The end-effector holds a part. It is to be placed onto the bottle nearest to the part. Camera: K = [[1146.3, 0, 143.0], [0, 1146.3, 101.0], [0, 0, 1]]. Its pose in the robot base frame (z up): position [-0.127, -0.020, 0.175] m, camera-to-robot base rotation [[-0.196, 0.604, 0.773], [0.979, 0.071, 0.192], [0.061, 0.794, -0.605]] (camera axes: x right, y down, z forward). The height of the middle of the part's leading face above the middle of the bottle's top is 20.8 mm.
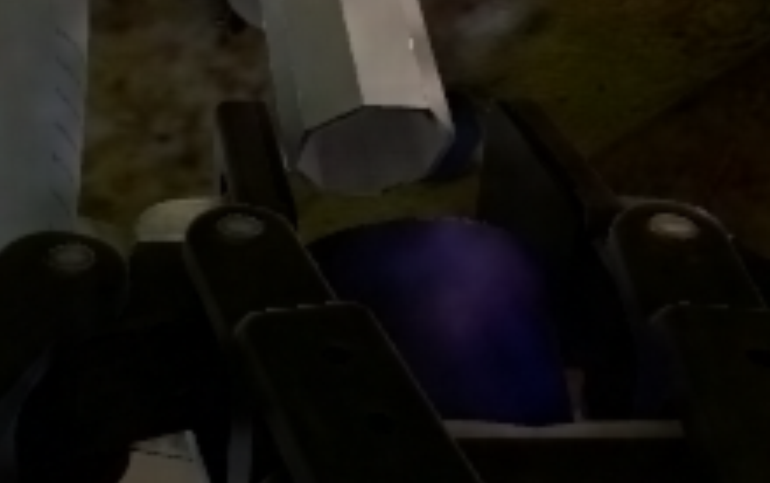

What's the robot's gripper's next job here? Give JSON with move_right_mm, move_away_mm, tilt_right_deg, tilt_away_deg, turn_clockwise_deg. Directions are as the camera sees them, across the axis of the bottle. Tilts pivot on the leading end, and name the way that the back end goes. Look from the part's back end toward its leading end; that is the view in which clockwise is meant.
{"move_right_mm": -0.4, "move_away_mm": -0.1, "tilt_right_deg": 4, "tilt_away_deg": 0, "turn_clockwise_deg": 0}

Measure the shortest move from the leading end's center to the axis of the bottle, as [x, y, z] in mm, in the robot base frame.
[0.1, -0.4, 0.0]

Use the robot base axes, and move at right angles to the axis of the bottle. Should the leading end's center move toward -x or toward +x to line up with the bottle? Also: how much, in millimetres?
0 mm

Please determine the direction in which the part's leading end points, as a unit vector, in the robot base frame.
[-0.04, 0.06, -1.00]
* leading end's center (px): [403, 282]
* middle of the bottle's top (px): [371, 152]
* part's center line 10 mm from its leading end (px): [413, 354]
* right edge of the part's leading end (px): [542, 266]
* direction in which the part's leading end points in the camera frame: [0.01, -0.81, 0.59]
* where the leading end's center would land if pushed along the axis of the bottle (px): [374, 152]
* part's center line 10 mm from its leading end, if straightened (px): [418, 353]
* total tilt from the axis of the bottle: 4°
